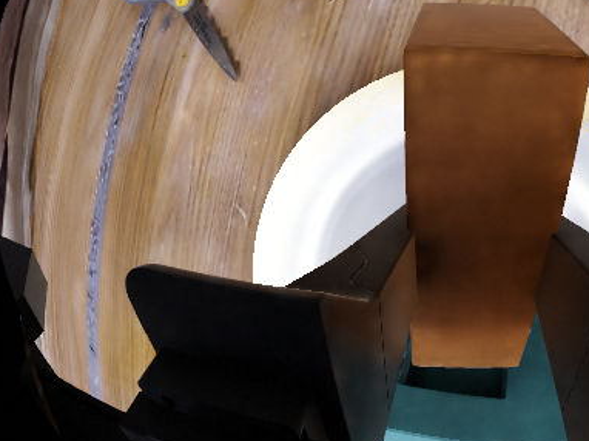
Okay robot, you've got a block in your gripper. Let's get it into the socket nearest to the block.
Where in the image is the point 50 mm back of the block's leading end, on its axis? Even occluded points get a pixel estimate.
(475, 196)

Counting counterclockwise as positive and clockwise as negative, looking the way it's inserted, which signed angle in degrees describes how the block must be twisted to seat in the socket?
-8°

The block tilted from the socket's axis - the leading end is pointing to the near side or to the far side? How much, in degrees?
0 degrees

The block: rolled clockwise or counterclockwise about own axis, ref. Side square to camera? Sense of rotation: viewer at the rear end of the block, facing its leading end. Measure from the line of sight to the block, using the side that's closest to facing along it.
counterclockwise

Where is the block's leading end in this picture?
(464, 306)

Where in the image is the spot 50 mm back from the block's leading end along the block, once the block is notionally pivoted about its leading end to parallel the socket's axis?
(475, 196)

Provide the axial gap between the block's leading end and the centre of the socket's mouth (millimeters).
17.3 mm

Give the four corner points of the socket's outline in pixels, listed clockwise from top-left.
(428, 271), (513, 282), (505, 399), (397, 383)

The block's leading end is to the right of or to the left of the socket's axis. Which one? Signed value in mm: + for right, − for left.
-0.2

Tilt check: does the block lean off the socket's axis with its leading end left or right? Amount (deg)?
0 degrees

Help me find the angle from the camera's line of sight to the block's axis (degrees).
39 degrees

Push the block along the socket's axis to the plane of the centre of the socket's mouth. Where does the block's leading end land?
(461, 332)

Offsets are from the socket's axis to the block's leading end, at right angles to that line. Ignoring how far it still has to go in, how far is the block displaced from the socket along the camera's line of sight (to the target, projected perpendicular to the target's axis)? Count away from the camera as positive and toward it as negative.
-1.7 mm

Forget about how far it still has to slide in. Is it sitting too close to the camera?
Yes
